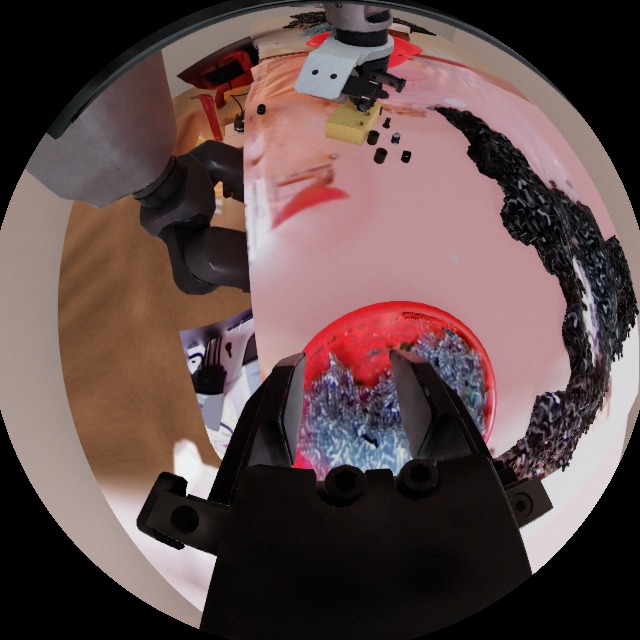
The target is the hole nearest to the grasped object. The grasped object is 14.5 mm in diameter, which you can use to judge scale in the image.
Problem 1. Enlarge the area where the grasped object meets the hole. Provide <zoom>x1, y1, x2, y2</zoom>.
<zoom>320, 70, 420, 170</zoom>
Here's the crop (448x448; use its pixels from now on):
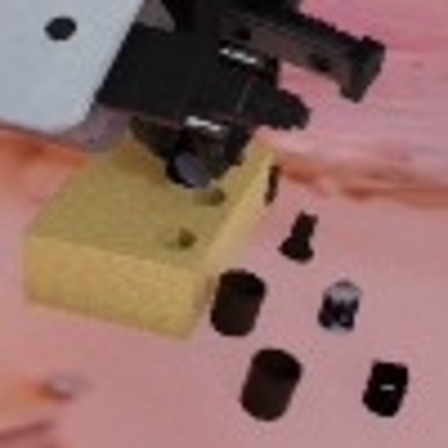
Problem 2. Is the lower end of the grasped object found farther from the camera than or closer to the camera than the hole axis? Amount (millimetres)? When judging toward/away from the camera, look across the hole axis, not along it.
Can't tell exactly from this view: probably between 7 mm closer and 7 mm farther. A closer look or another angle would help.
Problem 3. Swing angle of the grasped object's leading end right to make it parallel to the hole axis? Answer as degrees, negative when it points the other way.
8
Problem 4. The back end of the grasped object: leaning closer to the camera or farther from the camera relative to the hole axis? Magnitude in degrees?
Can't tell exactly from this view: probably between 2° farther and 33° farther. A closer look or another angle would help.
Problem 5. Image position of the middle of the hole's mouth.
(202, 194)
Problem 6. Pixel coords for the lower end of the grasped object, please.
(186, 182)
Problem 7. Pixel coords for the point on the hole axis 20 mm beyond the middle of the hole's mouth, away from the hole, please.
(207, 146)
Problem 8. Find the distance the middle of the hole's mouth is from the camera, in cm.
37.0 cm
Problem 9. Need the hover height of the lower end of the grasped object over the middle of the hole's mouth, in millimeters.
6
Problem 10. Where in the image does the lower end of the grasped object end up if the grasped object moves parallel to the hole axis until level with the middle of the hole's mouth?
(184, 198)
